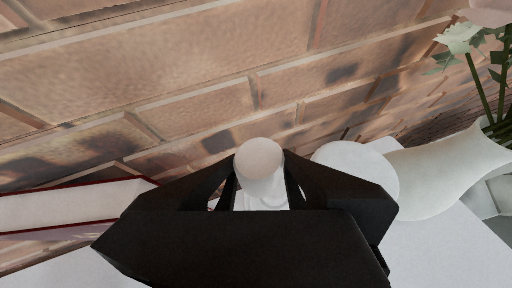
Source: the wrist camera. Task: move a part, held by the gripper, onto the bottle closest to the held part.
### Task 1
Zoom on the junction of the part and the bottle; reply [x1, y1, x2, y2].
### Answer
[200, 120, 300, 220]
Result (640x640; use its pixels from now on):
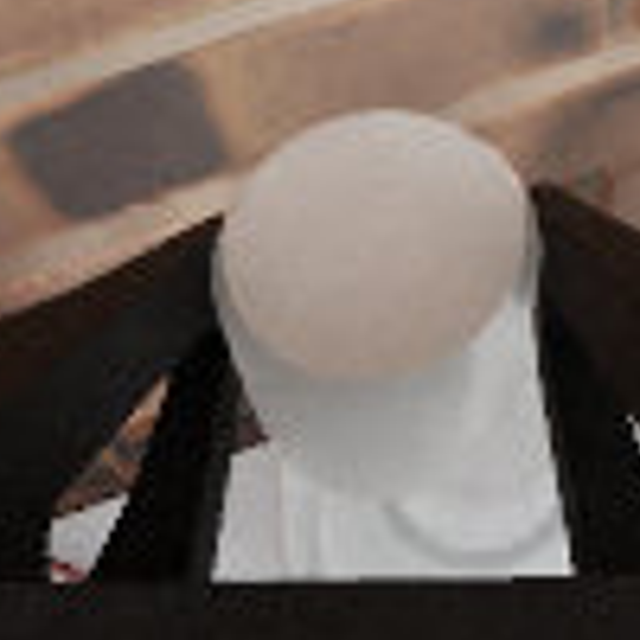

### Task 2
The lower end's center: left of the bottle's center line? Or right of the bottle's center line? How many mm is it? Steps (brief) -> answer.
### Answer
Lower end at [387, 354], bottle at [474, 398]
Gap along the axis ≈ 19.9 mm
Pushed straight on, it lands at [398, 402]
Its miss has a component of 75.5 px left
Scale that way ≈ 6.77 px/mm
Offset = 75.5 / 6.77 = 11.2 mm
Final answer: 11.2 mm left
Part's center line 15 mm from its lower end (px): [380, 299]
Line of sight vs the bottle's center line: 18°
